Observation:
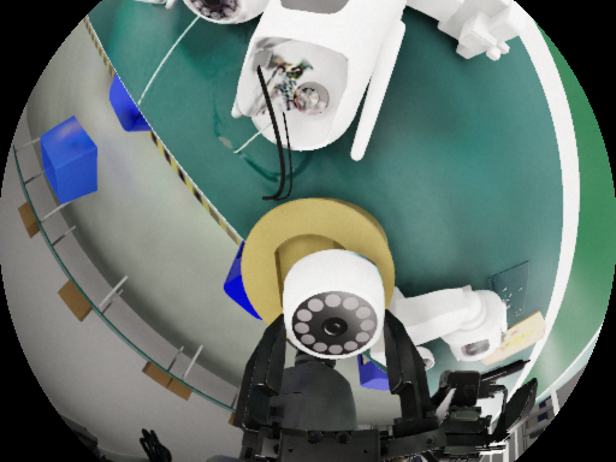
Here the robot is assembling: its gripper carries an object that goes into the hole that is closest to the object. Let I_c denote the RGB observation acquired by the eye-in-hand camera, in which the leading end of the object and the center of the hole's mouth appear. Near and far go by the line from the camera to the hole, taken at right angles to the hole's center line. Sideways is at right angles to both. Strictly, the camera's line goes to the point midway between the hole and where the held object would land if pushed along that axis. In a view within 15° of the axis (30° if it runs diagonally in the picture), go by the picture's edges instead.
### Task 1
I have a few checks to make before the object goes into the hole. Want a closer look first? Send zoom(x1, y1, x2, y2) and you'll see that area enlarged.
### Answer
zoom(230, 190, 430, 390)
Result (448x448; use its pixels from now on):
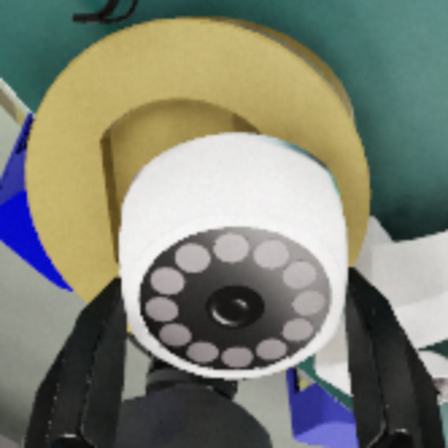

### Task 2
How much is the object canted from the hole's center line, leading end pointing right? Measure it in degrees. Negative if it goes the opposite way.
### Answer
-11

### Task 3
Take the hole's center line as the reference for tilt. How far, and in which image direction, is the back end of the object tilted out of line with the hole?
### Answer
11° to the right
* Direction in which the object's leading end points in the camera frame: [0.11, -0.25, 0.96]
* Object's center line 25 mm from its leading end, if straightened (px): (221, 290)
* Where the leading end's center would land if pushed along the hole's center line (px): (245, 218)
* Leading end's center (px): (234, 250)
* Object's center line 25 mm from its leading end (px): (235, 299)
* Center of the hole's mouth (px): (183, 205)
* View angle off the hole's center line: 26 degrees
